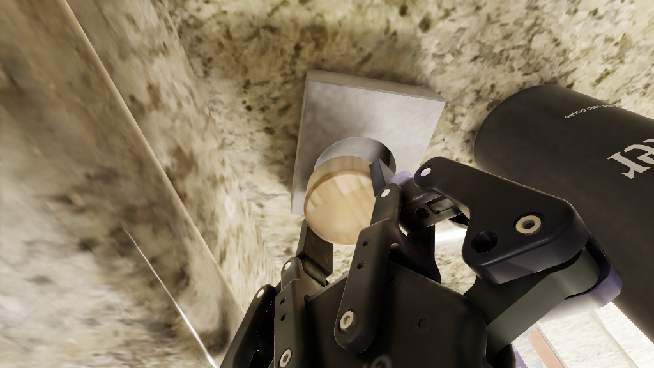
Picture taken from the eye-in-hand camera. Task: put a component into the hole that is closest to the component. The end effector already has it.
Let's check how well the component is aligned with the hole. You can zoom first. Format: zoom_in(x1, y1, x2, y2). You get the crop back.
zoom_in(250, 60, 420, 230)
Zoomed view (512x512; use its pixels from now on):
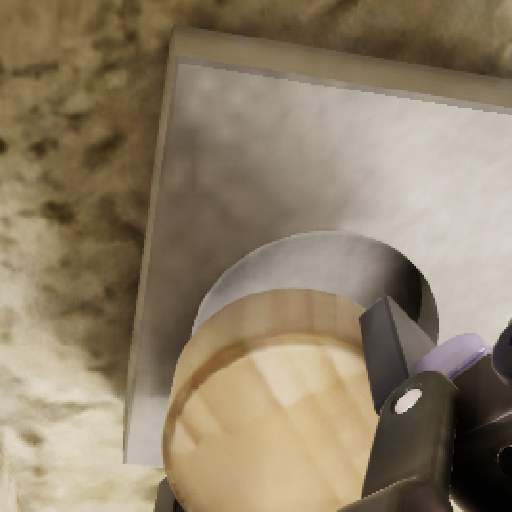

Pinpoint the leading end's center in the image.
(291, 397)

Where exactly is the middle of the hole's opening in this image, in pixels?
(315, 346)

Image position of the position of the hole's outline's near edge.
(287, 236)

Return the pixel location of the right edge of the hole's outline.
(438, 312)

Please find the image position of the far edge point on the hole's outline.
(339, 439)

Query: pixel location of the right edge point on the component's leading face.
(409, 370)

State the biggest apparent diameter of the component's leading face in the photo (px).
238 px

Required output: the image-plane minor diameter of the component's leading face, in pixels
207 px

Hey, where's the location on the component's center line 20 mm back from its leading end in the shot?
(293, 450)

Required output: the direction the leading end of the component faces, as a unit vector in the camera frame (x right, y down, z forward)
[0.04, -0.47, 0.88]

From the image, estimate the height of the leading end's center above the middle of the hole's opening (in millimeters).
9.9 mm

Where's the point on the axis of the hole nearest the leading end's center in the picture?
(323, 372)

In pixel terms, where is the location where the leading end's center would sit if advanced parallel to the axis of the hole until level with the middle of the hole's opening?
(284, 370)

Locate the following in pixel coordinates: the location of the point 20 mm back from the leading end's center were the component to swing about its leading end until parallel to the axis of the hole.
(306, 459)

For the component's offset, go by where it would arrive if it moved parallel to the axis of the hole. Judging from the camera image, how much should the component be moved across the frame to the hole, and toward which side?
7.7 mm toward the right

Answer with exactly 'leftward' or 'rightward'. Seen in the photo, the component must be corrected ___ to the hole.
rightward

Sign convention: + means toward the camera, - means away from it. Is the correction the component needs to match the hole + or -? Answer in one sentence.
The correction is +.

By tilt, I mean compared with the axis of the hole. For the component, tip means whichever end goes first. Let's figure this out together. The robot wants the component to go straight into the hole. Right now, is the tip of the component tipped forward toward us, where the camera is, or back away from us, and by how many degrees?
Back away from us, 8 degrees.

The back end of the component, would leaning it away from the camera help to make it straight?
Yes

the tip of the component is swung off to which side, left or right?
right

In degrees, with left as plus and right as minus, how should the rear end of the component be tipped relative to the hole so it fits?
-5°
